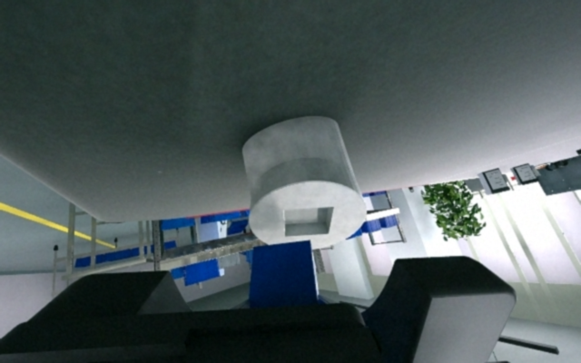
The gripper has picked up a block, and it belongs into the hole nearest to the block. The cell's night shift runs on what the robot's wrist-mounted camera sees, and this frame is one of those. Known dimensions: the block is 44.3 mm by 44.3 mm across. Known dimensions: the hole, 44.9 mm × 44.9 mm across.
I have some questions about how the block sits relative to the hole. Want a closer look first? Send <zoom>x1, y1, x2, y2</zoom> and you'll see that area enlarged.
<zoom>220, 150, 400, 330</zoom>
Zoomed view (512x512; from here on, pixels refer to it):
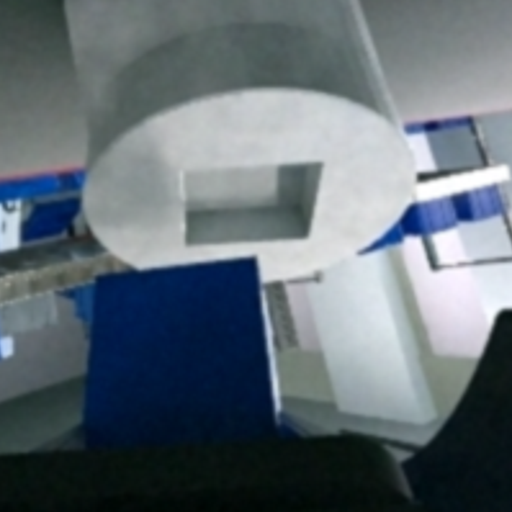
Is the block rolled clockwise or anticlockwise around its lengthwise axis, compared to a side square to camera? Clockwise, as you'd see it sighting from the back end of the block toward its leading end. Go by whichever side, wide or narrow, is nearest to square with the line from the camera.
Anticlockwise
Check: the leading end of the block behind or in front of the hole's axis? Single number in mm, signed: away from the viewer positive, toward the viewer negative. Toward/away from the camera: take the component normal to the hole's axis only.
-3.8
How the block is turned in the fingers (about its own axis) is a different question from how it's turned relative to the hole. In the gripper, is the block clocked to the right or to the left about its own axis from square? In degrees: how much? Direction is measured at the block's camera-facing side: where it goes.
Left, 10°
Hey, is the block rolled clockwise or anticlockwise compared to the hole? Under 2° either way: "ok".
Anticlockwise
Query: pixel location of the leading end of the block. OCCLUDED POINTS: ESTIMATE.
[189, 300]
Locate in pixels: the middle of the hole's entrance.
[249, 207]
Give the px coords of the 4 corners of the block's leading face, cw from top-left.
[94, 274], [257, 254], [269, 323], [133, 338]
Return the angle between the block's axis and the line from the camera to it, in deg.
65°
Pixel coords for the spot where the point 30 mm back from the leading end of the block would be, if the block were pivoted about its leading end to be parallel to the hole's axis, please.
[193, 412]
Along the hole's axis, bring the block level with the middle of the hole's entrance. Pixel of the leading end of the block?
[185, 206]
